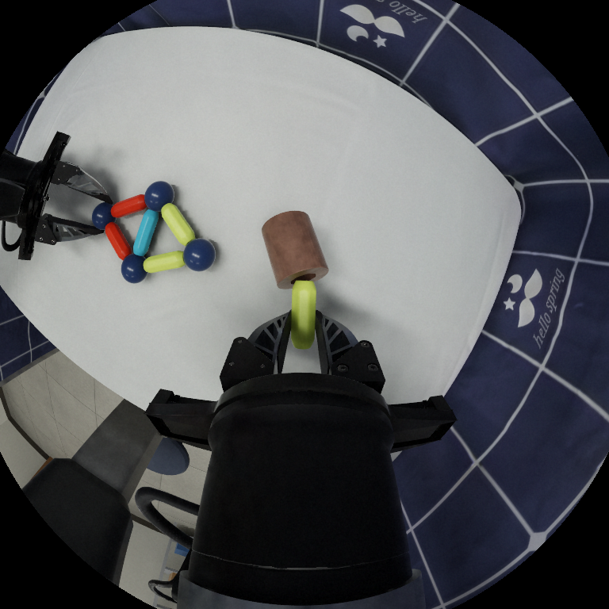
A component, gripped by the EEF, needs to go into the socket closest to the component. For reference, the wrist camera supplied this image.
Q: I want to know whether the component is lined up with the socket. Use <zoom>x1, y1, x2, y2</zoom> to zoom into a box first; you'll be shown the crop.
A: <zoom>240, 230, 360, 350</zoom>
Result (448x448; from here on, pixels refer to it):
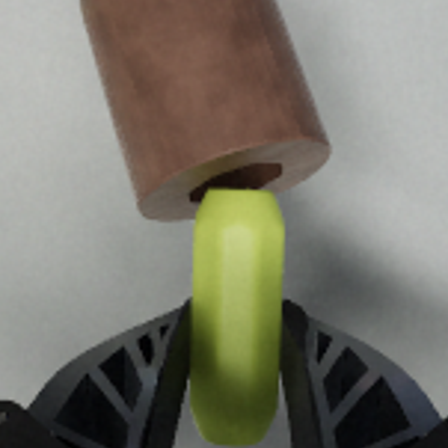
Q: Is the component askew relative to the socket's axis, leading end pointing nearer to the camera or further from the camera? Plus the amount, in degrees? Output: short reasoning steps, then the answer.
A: If it were straight, the component would be seen about 75° from end-on
It's seen about 90° from end-on
Its rear end leans 90 - 75 = 15° further from the camera, so its leading end points nearer to the camera
Final answer: 15° nearer
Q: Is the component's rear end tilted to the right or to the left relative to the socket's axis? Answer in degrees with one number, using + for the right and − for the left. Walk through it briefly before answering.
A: Leading end at (240, 189)
50 mm back along its center line: (233, 429)
If it were straight, that would be at (317, 427)
The difference has a component of 83.6 px to the left
At about 4.95 px/mm, that's 83.6 / 4.95 = 16.9 mm
Its rear end leans asin(16.9 / 50) = 20° that way, so its leading end points to the right
Final answer: -20
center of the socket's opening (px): (236, 183)
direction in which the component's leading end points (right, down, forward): [0.03, -0.99, -0.11]
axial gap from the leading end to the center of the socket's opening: 2.7 mm
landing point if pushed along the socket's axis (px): (236, 177)
